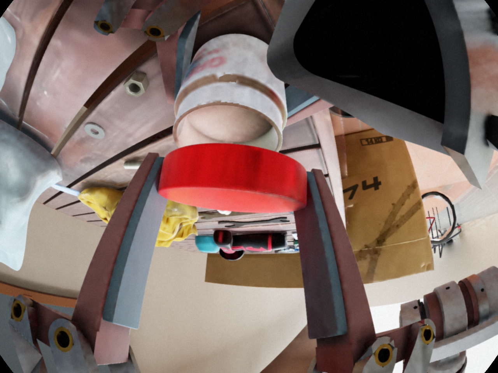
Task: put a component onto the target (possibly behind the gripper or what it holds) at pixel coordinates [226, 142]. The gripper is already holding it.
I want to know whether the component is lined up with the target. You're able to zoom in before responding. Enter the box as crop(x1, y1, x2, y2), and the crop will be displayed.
crop(110, 50, 350, 290)
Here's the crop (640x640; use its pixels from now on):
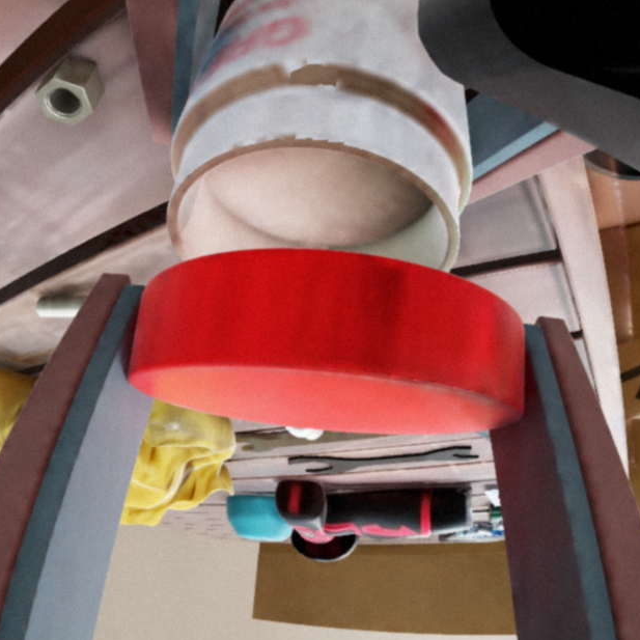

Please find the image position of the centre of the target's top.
(310, 247)

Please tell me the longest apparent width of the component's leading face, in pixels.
382 px

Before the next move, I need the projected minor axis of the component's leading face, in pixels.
120 px

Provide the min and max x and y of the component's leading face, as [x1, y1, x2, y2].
[143, 246, 524, 370]

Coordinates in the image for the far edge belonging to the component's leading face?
(324, 367)

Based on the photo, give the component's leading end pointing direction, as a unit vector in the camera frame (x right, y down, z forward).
[0.07, -0.97, 0.23]

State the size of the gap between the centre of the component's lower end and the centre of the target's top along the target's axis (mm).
17.9 mm

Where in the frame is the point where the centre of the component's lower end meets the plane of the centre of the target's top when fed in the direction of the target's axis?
(340, 231)

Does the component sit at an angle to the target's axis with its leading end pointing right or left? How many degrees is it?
0°

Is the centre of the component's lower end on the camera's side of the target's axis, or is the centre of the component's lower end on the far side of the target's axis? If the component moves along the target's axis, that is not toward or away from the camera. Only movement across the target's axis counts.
Camera's side

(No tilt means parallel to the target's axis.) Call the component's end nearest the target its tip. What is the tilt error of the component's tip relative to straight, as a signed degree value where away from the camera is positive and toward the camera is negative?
-11°

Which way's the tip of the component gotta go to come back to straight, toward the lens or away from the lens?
Away
